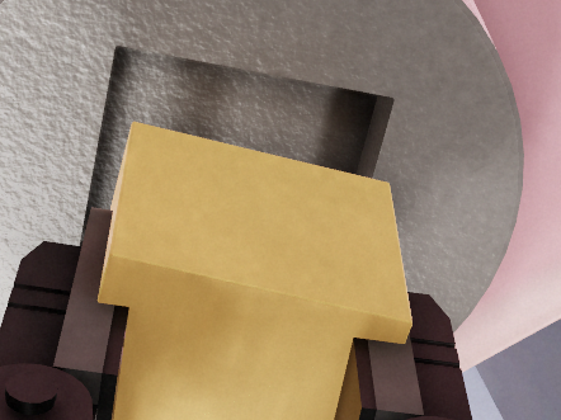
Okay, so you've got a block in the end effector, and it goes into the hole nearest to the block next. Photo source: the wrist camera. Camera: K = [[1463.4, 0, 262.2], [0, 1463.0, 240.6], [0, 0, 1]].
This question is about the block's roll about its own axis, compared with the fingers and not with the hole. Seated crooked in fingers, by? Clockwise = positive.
+6°

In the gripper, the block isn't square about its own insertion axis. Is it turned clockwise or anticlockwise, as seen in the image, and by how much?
clockwise, 6°

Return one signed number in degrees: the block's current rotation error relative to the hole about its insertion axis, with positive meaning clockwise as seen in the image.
3

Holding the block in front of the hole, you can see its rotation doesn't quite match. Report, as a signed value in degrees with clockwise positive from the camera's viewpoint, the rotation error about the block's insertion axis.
+3 degrees

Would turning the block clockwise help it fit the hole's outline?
No.

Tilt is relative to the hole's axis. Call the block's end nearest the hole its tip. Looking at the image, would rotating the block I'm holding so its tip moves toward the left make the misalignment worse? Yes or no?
No
